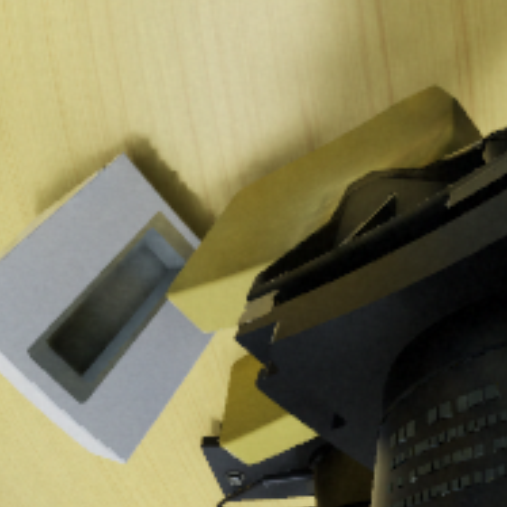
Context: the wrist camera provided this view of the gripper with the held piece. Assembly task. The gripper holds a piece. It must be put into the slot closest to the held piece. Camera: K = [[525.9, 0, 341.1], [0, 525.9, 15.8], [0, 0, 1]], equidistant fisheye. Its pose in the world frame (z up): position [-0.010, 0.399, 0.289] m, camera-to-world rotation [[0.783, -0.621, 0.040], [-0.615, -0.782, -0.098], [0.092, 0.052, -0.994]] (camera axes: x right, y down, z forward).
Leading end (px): x=219, y=257
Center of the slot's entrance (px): x=122, y=301
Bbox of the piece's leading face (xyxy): [162, 192, 265, 331]
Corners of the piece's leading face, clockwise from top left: x=235, y=192, x=265, y=225, x=201, y=331, x=162, y=294
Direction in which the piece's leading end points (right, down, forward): [-0.76, 0.52, 0.39]

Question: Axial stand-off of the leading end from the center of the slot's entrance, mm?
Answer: Hard to tell at this size: probably 13 to 40 mm. A closer look would settle it.
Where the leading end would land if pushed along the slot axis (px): x=187, y=268
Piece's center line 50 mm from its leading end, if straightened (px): x=288, y=231

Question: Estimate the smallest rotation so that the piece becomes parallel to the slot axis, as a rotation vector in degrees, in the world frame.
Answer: [-1, -5, 1]

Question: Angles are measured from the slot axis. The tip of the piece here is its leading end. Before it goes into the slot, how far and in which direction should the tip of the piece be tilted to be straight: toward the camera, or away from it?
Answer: 4.5° away from the camera

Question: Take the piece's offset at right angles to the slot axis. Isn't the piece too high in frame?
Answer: Yes

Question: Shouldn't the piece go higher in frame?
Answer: No

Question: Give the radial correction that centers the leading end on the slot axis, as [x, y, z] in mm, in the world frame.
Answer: [-20.4, 15.5, 35.2]

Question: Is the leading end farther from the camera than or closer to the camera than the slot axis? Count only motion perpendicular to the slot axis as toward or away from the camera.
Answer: Farther

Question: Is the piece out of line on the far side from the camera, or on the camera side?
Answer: On the far side from the camera, 43.1 mm.

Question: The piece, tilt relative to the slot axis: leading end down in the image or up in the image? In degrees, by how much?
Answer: Down, 1.4°

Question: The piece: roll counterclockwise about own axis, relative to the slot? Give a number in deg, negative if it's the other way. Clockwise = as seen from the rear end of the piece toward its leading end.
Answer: 1.3
